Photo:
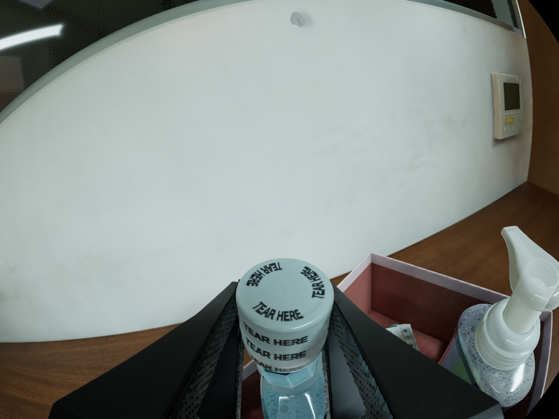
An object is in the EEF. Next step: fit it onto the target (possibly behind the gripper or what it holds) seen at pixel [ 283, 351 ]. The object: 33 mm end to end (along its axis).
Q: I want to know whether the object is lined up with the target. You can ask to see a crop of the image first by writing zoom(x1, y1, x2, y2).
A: zoom(230, 260, 380, 410)
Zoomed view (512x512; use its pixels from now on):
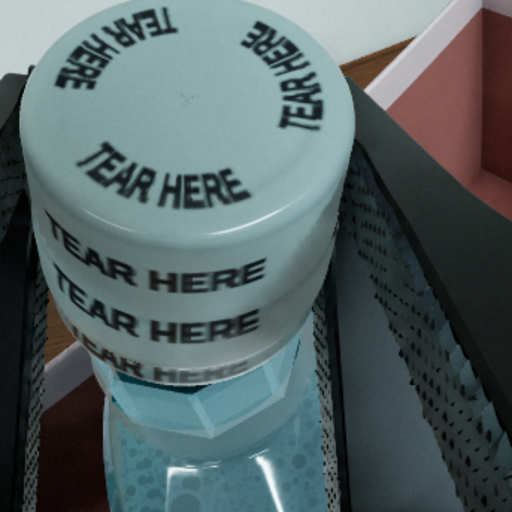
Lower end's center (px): (184, 269)
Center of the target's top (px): (182, 310)
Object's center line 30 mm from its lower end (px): (187, 114)
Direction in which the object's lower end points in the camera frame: [0.01, 0.86, 0.51]
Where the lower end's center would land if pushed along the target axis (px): (191, 286)
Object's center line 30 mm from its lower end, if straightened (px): (117, 102)

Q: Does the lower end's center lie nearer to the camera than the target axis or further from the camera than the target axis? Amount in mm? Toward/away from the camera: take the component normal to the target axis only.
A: Further, 3 mm

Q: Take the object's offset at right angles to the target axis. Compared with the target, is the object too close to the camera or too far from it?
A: Too far

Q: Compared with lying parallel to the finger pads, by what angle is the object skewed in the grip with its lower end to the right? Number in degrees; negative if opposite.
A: 0

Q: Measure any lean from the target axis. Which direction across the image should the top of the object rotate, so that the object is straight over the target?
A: Left

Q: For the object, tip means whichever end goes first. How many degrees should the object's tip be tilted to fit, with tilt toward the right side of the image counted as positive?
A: 11°

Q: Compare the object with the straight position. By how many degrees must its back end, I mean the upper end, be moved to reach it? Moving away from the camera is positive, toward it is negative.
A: +8°

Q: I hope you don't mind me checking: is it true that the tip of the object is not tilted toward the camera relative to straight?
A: Yes
